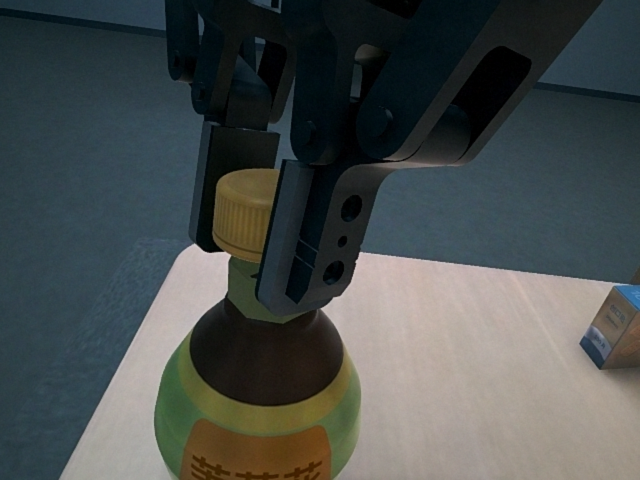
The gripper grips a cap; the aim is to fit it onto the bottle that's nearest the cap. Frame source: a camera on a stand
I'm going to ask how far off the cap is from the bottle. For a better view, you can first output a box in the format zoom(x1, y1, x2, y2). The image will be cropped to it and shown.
zoom(160, 170, 330, 340)
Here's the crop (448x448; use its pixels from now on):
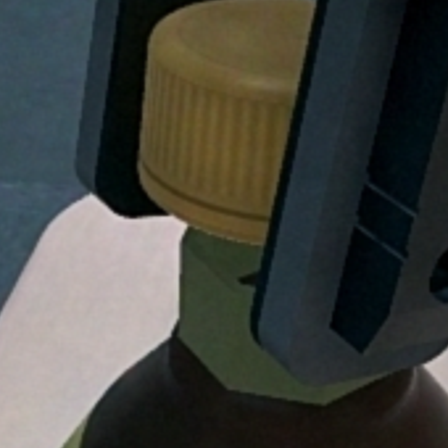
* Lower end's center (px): x=290, y=182
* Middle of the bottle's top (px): x=303, y=231
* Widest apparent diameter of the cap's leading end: 300 px
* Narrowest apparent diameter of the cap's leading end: 128 px
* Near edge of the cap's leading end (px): x=283, y=253
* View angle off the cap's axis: 64.6°
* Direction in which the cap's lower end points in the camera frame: [-0.12, 0.90, 0.42]
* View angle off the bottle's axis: 55.2°
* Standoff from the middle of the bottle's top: 5.1 mm
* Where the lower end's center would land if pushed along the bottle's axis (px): x=287, y=221
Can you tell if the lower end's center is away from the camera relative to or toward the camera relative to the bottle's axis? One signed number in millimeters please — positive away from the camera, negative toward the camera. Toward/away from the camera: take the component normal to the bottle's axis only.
+1.8
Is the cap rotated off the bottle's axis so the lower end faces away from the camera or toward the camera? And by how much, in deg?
Toward, 7.0°
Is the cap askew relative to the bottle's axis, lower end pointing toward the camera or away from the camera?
Toward
